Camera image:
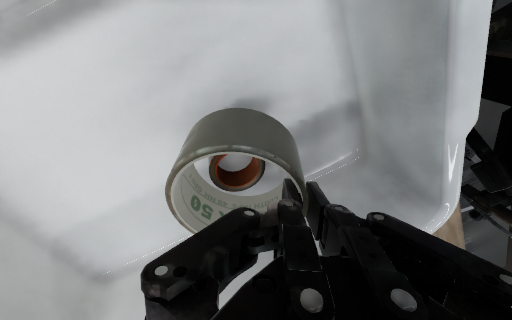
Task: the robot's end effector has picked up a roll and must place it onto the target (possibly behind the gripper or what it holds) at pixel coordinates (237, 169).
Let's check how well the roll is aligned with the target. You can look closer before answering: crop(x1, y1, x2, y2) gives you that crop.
crop(110, 40, 290, 220)
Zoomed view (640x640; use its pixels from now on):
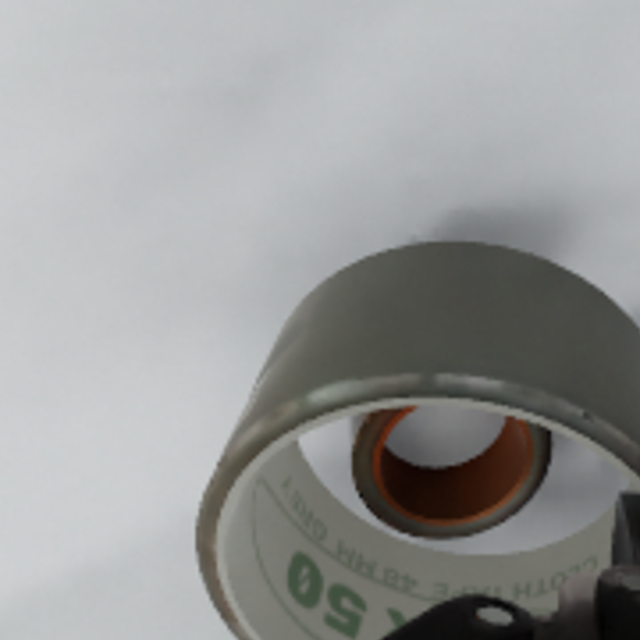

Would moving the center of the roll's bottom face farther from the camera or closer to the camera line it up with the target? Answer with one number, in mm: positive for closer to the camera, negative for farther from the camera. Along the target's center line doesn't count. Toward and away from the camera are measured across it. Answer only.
-15.6
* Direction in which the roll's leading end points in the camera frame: [0.02, -0.58, 0.81]

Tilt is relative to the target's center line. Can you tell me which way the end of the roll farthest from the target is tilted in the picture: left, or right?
Left
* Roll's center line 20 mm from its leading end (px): (463, 485)
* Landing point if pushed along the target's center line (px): (462, 398)

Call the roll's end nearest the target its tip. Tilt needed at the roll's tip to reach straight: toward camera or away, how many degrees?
Away, 3°
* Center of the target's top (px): (454, 460)
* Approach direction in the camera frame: [-0.19, -0.50, 0.85]
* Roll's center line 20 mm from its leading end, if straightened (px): (484, 476)
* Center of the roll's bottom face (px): (469, 426)
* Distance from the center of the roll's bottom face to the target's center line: 16.5 mm
